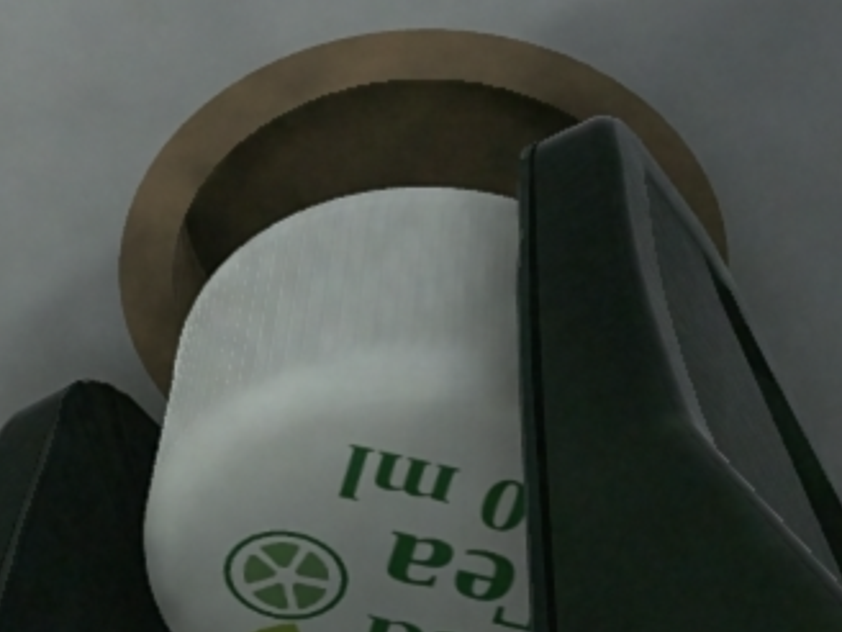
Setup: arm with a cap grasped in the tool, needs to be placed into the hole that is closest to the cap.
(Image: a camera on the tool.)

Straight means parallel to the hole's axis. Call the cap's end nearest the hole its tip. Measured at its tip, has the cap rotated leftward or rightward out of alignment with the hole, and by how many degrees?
Rightward, 4.3°
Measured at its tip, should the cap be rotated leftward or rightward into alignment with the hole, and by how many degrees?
Leftward, 4.3°
